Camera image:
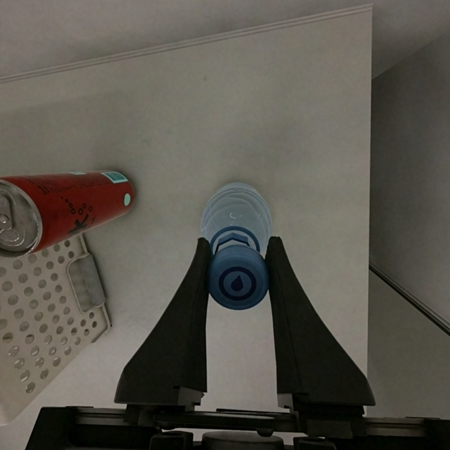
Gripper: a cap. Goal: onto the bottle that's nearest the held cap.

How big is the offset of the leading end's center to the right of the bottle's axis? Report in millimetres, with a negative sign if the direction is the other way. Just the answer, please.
+2.9
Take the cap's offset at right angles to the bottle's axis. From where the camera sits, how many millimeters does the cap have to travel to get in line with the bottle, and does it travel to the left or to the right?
2.9 mm, to the left
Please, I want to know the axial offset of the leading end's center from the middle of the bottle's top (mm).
15.0 mm
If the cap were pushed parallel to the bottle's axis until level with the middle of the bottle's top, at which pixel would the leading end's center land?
(238, 260)
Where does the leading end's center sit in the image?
(237, 271)
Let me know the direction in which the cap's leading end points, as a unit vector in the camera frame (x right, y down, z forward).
[0.07, -0.25, 0.96]
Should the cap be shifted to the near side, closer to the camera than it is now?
Yes
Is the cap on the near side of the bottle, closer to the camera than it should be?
No
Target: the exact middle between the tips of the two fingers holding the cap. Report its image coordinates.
(237, 250)
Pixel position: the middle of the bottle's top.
(233, 257)
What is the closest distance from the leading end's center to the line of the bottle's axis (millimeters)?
3.2 mm
